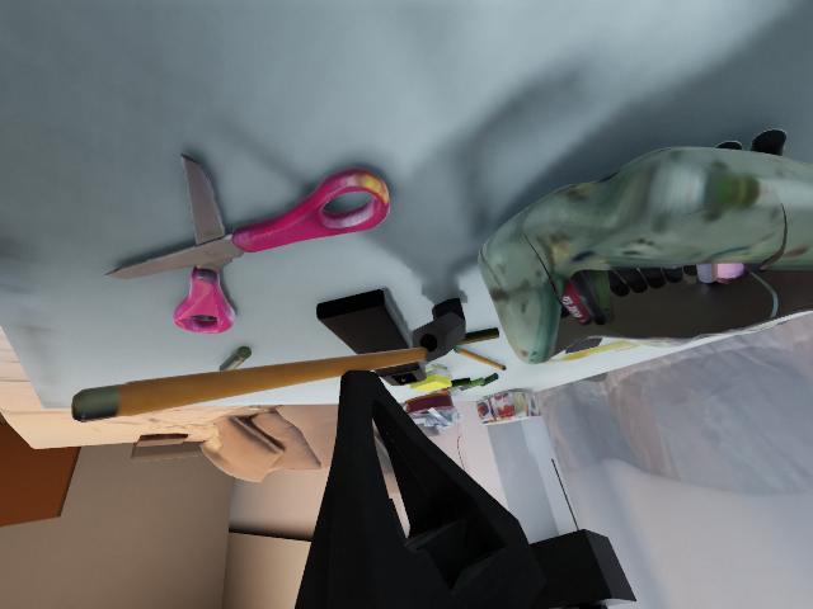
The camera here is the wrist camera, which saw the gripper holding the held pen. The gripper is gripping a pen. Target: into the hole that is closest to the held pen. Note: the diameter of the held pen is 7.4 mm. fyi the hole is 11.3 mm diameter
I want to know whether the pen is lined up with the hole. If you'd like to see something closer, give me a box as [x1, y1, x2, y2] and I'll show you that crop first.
[380, 290, 510, 420]
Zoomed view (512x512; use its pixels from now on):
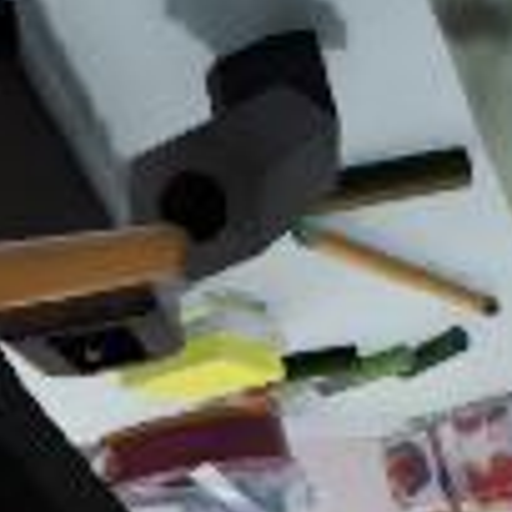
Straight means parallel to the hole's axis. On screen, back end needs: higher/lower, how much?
Lower, 10°
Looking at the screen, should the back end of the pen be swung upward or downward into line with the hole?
downward
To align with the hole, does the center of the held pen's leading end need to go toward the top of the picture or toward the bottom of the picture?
up
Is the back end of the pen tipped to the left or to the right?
left
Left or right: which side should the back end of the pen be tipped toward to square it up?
Right
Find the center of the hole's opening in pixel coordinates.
(192, 206)
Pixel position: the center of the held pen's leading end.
(174, 249)
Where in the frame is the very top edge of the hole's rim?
(192, 169)
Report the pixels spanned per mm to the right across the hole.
6.2
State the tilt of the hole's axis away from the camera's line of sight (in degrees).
27
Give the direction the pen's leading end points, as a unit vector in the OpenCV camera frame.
[0.55, 0.06, 0.83]
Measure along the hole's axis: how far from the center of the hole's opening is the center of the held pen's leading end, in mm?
10.6 mm
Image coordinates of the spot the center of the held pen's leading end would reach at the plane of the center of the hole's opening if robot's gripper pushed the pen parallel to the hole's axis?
(201, 229)
